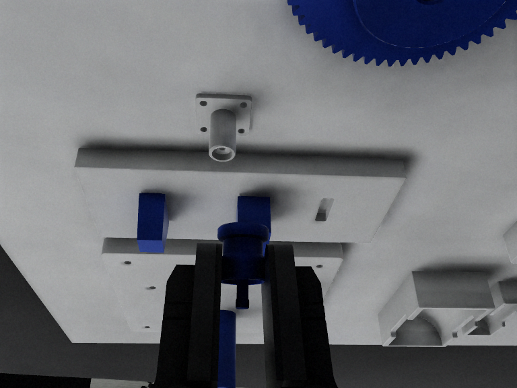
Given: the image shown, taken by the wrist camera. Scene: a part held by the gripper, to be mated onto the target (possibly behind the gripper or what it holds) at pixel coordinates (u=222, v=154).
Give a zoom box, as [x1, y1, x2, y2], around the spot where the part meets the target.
[100, 98, 390, 388]
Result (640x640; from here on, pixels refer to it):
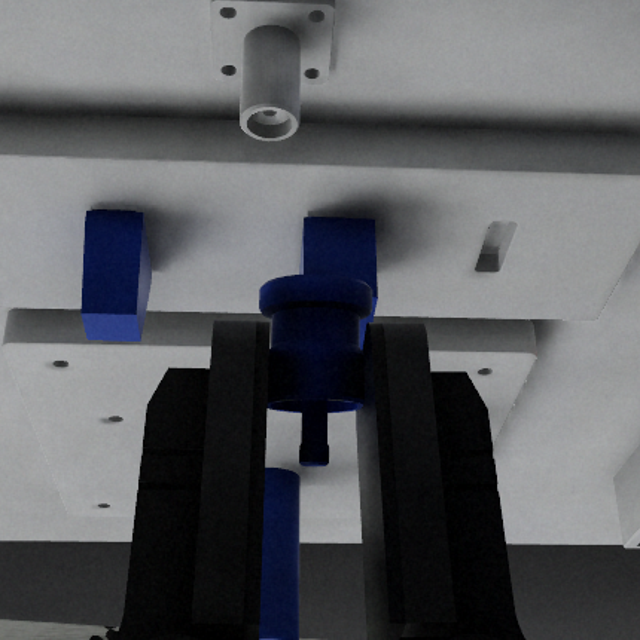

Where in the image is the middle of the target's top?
(269, 124)

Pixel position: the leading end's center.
(316, 287)

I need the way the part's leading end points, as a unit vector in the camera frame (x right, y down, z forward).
[0.00, -0.95, 0.31]

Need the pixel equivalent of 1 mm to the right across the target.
7.3

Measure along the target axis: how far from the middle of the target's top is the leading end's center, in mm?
24 mm

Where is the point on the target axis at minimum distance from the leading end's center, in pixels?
(265, 275)

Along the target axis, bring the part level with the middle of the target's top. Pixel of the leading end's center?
(315, 138)

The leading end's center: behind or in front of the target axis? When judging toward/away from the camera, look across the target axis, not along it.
Behind

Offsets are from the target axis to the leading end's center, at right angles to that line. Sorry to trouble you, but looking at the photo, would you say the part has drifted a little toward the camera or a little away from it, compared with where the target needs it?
away

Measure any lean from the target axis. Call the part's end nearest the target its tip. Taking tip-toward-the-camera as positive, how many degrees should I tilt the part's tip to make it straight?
-15 degrees

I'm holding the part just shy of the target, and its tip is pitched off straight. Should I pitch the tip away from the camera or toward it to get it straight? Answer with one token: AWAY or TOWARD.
AWAY

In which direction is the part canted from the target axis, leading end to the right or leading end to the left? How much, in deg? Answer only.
0°
